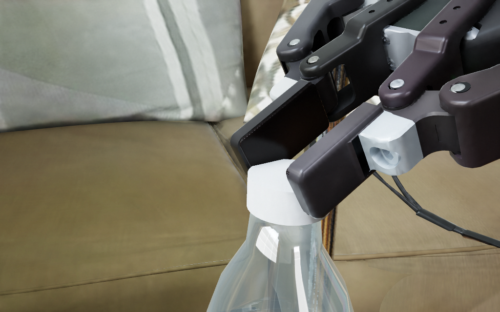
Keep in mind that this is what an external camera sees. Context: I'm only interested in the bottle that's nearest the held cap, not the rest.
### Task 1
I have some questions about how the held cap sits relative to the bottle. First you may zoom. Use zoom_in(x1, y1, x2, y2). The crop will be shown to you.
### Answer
zoom_in(200, 130, 360, 290)
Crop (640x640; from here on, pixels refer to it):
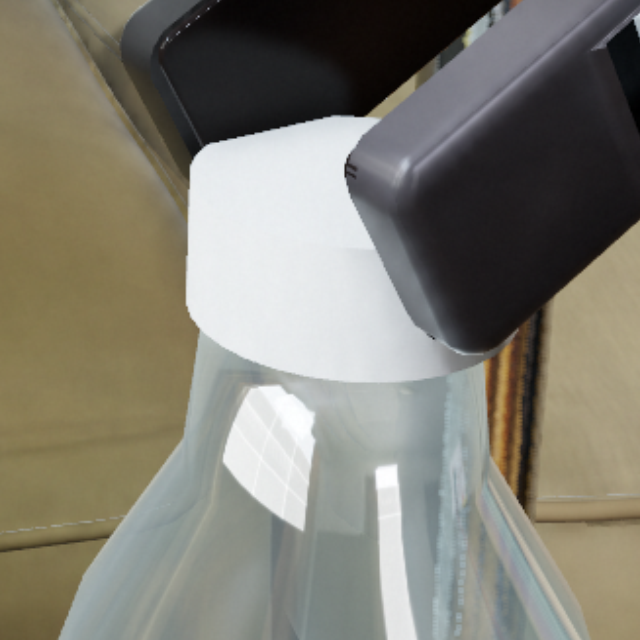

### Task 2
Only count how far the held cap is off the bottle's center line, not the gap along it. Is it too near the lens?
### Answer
No

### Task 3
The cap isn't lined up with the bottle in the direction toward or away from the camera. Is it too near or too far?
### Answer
Too far

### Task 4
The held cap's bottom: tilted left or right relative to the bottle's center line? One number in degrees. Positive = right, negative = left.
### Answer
-1

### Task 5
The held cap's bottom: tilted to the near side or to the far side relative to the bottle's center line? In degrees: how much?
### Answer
0°

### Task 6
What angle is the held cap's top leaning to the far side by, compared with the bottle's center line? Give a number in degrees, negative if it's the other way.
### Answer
0

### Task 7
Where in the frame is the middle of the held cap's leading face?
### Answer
[352, 302]

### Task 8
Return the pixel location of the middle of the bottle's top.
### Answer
[340, 337]

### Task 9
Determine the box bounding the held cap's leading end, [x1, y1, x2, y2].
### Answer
[186, 232, 519, 382]

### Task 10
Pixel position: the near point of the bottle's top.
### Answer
[337, 408]

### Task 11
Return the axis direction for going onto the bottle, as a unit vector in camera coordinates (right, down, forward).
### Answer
[-0.02, 0.93, 0.36]

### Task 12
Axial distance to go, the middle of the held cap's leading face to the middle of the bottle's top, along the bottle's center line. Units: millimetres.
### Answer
3 mm

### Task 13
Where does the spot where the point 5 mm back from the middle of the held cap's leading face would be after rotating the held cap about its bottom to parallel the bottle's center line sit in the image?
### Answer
[354, 251]

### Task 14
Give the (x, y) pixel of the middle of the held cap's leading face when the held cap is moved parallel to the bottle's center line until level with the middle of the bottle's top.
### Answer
[351, 330]
